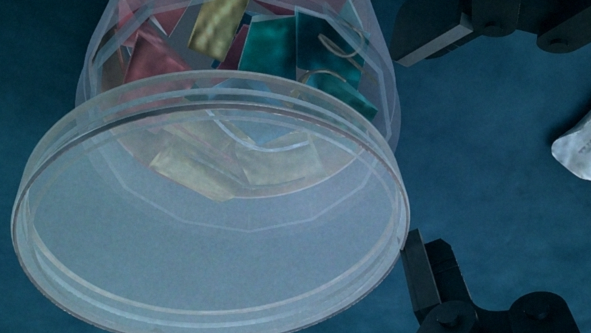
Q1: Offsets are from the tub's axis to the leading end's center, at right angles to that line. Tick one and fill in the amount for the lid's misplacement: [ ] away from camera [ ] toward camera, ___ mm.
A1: Away from camera, 5.8 mm
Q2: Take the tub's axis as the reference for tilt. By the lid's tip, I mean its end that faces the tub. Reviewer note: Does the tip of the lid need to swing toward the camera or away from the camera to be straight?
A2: The tip needs to swing 3° away from the camera.
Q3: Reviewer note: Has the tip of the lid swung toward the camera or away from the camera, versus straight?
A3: The tip has swung 3° toward the camera.
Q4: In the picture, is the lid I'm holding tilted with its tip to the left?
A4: Yes
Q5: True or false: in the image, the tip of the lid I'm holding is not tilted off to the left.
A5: False
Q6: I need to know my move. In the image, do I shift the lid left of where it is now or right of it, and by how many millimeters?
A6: Right of it, 4.8 mm
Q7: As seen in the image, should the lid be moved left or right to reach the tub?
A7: Right
